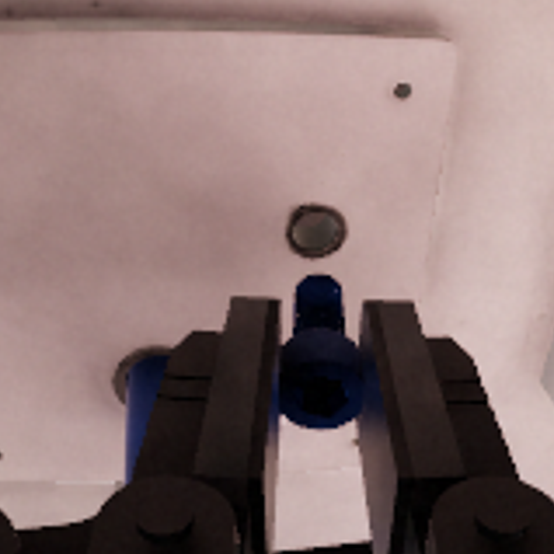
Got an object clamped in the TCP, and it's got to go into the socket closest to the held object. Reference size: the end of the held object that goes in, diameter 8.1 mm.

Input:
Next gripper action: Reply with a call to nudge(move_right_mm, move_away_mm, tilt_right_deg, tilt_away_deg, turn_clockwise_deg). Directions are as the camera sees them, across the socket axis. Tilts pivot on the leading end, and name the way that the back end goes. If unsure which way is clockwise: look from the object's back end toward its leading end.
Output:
nudge(3.0, 0.7, 8, 7, 0)
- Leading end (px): (318, 292)
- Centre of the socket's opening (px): (315, 231)
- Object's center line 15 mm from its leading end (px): (319, 343)
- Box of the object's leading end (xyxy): [294, 272, 342, 312]
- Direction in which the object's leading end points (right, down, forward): [-0.11, -0.34, 0.93]
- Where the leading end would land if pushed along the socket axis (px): (300, 233)
